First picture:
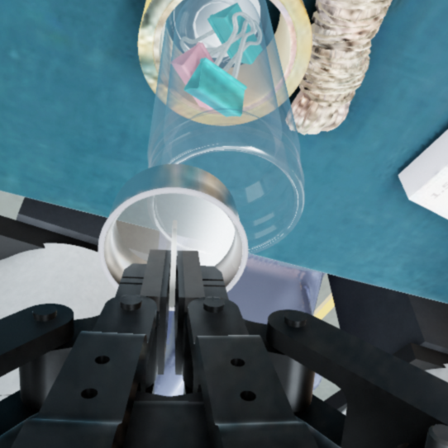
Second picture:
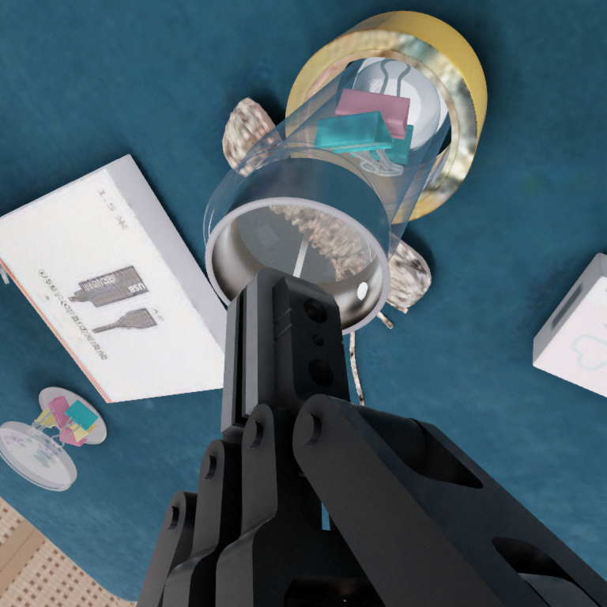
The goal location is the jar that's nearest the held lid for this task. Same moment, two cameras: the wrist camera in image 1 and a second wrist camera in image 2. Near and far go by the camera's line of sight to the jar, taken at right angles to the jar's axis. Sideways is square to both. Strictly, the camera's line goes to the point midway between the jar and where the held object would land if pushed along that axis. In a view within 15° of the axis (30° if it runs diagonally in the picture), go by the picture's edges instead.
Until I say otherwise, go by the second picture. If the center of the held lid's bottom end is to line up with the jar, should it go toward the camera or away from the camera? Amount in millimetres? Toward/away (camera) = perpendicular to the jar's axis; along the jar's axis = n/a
19.4 mm away

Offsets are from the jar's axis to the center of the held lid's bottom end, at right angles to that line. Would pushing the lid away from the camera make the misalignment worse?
No

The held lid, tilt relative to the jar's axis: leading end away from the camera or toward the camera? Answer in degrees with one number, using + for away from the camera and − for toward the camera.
-2

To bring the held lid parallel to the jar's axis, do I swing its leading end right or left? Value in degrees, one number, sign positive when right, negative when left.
13

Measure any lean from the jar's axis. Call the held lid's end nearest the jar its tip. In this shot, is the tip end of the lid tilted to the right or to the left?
It's tilted to the left.

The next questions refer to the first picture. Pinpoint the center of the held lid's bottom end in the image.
(174, 220)

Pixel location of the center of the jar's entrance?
(225, 207)

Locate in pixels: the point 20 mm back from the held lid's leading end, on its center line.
(173, 251)

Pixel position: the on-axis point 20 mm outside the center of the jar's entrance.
(227, 245)

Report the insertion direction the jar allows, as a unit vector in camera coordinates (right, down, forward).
[0.00, -0.69, 0.72]

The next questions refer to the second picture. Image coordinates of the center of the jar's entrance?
(284, 254)

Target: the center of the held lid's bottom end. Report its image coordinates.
(308, 228)

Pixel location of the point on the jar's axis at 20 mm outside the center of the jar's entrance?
(260, 286)

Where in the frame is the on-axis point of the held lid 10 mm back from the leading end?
(303, 250)

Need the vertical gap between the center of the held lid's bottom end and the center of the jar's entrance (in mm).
8.2

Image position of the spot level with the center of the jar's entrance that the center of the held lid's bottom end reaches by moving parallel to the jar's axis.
(317, 216)

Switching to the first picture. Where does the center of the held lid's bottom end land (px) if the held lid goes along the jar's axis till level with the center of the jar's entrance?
(175, 205)
